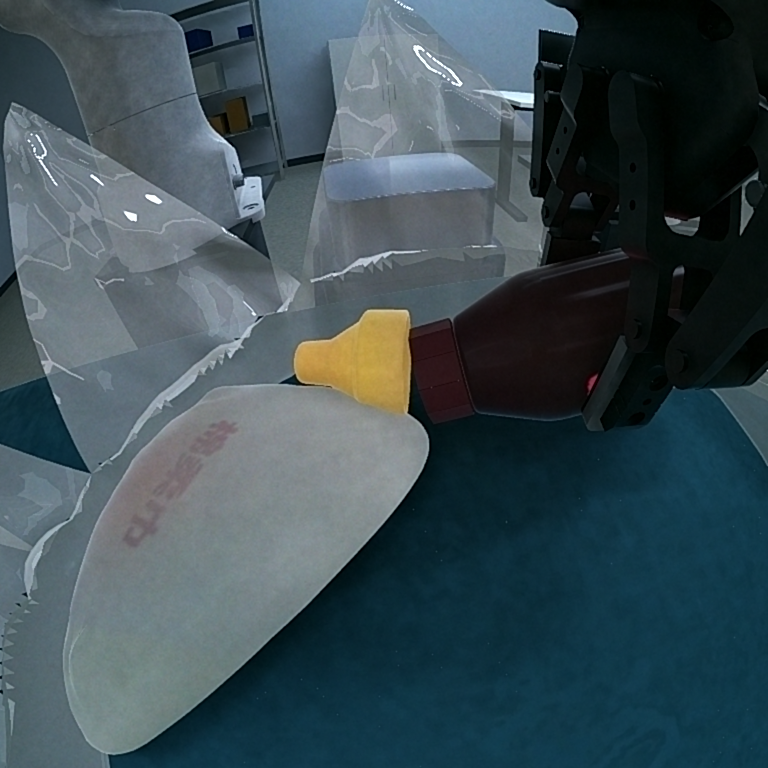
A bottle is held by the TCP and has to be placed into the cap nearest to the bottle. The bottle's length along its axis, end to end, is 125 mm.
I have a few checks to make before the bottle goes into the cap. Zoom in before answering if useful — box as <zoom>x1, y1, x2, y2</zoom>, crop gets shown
<zoom>370, 280, 720, 630</zoom>
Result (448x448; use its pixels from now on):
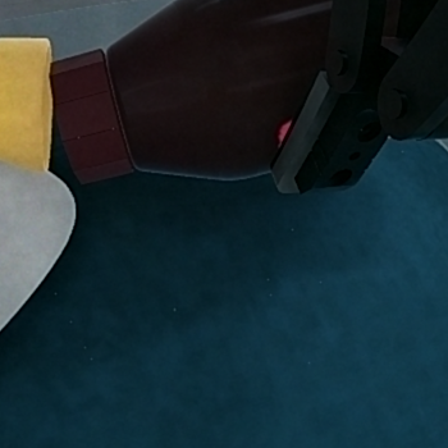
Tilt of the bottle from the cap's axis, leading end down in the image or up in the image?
down
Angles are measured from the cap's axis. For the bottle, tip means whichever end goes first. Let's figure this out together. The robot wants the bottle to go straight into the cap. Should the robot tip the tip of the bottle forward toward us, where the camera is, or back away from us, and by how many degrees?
Forward toward us, 8 degrees.
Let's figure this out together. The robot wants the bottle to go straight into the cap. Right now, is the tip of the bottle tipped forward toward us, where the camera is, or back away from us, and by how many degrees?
Back away from us, 8 degrees.
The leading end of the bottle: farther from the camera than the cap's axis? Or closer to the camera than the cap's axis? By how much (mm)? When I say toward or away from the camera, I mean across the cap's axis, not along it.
Hard to tell from this view: probably between 26.0 mm closer and 2.0 mm closer. I'd look again from closer, or from another side.
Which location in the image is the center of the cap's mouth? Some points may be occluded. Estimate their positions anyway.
[48, 108]
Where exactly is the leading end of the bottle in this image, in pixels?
[68, 123]
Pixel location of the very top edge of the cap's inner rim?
[49, 45]
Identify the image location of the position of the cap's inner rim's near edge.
[43, 106]
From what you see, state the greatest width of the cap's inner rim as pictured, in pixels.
125 px
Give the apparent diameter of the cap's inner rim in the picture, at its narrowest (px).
9 px
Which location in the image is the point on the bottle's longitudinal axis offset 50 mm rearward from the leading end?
[233, 80]
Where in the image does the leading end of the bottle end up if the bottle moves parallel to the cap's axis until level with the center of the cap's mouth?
[46, 122]
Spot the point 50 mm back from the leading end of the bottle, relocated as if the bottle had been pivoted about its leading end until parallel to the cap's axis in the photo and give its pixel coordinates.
[233, 127]
